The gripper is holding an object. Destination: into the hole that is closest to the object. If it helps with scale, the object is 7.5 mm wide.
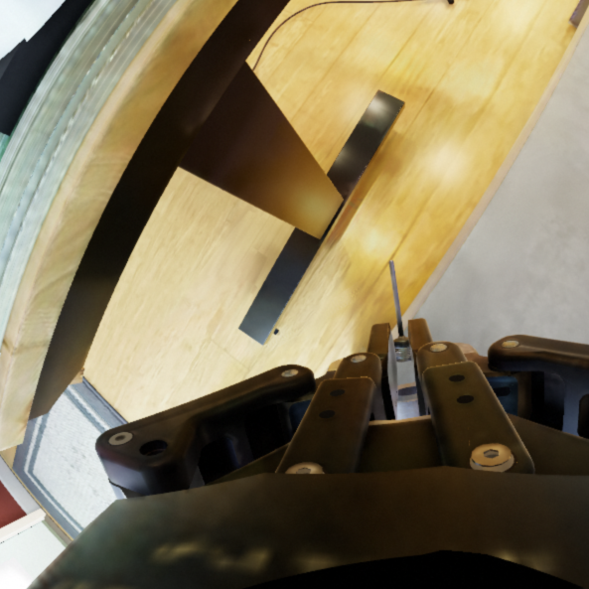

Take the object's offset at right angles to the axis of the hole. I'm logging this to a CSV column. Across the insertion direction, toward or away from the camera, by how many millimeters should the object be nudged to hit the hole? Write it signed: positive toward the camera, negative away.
5.4
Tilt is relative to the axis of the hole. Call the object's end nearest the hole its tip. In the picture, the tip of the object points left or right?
left
